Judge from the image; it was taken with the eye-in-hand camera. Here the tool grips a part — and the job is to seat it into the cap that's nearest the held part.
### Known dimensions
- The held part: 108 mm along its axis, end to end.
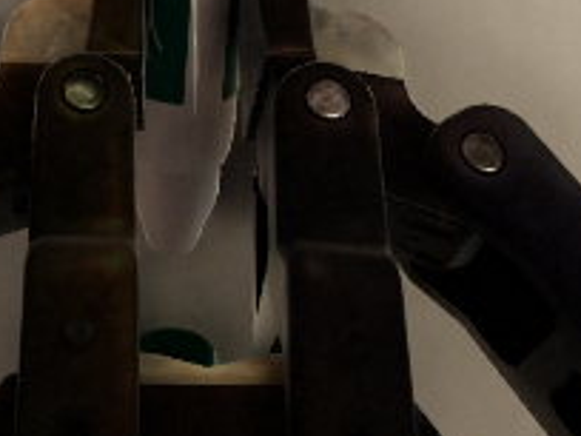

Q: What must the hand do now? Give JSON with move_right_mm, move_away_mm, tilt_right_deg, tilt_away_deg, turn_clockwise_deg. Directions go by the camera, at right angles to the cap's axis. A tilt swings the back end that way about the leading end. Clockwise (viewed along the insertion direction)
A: {"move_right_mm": -0.1, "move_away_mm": 1.6, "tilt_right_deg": -3, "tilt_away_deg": 1, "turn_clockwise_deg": 0}

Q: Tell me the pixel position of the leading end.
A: [171, 242]

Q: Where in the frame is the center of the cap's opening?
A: [170, 354]

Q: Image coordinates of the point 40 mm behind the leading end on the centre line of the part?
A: [186, 15]

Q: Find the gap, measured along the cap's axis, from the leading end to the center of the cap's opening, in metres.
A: 0.0225 m

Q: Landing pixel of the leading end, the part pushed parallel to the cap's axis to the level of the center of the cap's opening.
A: [170, 360]

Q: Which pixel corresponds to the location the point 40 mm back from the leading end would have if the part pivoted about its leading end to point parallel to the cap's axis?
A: [172, 14]
